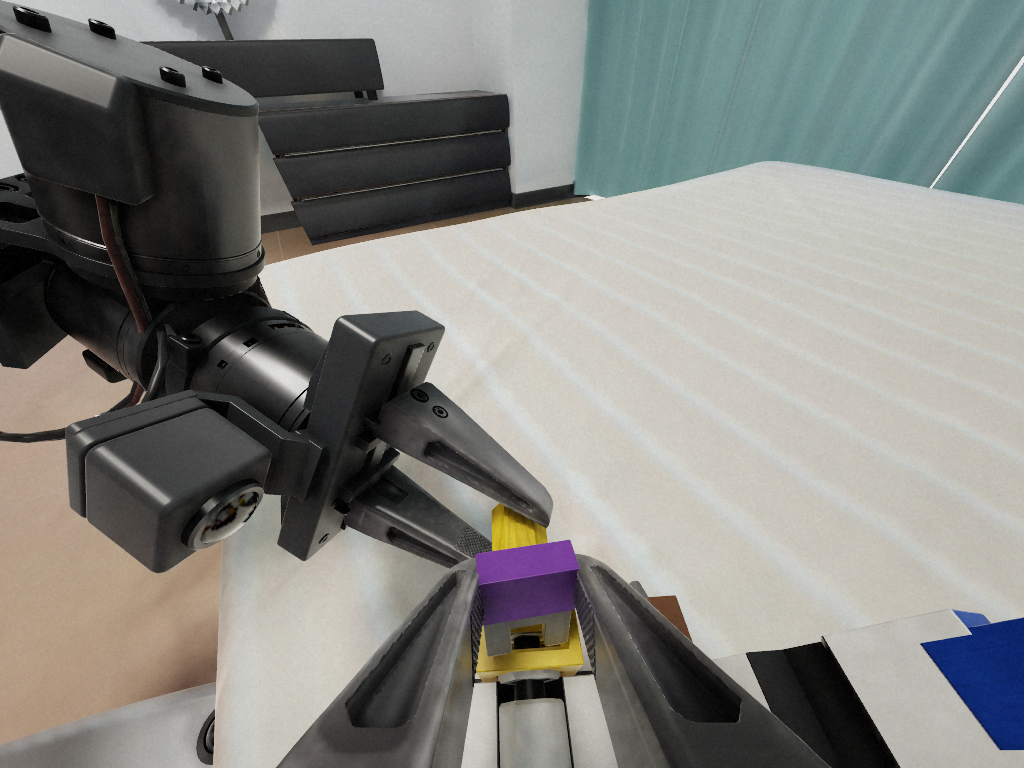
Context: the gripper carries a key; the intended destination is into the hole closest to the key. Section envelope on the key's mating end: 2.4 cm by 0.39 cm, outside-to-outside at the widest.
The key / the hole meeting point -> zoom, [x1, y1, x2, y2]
[420, 530, 620, 730]
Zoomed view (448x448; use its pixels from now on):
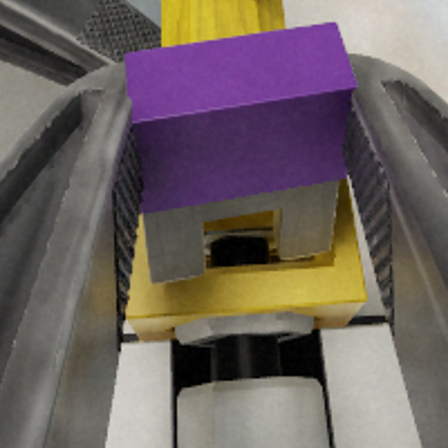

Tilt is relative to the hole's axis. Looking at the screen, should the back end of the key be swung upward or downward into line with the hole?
downward

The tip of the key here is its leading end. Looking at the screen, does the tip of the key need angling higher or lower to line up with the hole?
Higher

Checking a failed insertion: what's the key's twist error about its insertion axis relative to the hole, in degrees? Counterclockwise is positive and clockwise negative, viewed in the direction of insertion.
5.6°

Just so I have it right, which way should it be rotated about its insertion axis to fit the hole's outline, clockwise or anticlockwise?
Clockwise

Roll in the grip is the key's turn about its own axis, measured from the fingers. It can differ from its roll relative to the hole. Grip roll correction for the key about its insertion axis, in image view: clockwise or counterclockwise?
clockwise

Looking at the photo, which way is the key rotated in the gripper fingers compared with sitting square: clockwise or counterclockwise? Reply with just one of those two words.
counterclockwise

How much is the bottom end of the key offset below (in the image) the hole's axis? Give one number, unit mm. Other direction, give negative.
2

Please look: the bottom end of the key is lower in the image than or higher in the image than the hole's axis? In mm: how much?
2 mm lower

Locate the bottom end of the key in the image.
(239, 261)

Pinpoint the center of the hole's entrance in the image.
(241, 242)

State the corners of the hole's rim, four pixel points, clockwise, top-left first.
(151, 220), (327, 208), (335, 265), (151, 278)

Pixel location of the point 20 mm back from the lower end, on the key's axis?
(239, 181)

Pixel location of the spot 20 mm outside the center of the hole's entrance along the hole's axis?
(243, 208)

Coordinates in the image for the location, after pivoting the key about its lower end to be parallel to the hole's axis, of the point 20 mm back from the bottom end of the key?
(241, 229)

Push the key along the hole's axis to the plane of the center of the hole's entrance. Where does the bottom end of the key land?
(239, 262)
